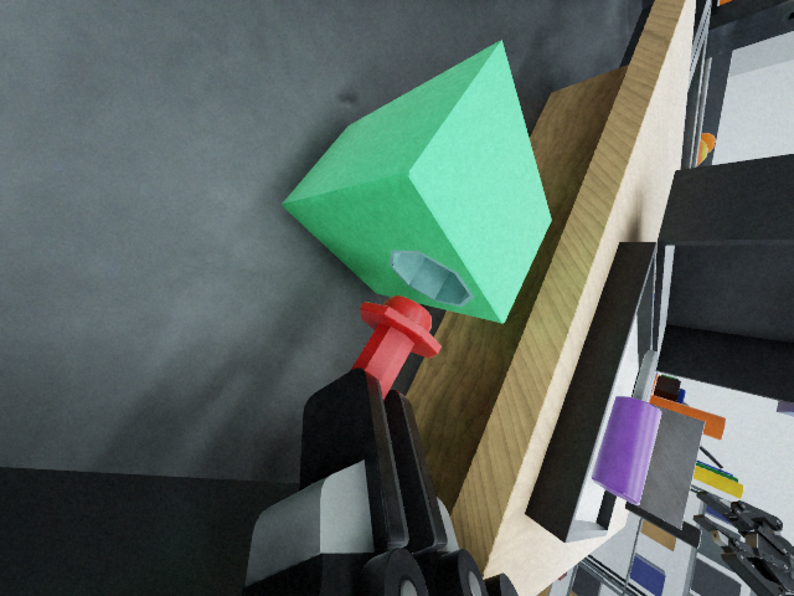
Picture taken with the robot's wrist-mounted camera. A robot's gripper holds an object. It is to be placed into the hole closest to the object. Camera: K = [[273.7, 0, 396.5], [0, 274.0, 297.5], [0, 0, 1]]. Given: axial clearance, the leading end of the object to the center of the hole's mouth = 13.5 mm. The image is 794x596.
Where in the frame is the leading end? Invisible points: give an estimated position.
[411, 308]

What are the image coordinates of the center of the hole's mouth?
[428, 280]

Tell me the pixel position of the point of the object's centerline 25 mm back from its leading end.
[373, 374]

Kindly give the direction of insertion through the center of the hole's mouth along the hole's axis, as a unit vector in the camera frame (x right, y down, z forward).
[0.50, -0.82, 0.28]

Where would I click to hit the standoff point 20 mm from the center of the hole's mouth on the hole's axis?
[401, 326]

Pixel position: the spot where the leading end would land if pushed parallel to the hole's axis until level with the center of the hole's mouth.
[429, 277]

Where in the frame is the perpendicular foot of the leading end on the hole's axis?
[410, 310]

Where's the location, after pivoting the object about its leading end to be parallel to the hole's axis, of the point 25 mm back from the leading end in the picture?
[373, 374]

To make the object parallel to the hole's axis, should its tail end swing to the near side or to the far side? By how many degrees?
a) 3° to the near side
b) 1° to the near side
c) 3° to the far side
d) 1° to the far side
c

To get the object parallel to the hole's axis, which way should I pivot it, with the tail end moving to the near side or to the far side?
Far side

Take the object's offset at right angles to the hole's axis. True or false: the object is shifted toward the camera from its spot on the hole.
True

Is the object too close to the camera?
Yes.

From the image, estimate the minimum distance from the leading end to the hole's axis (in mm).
3 mm
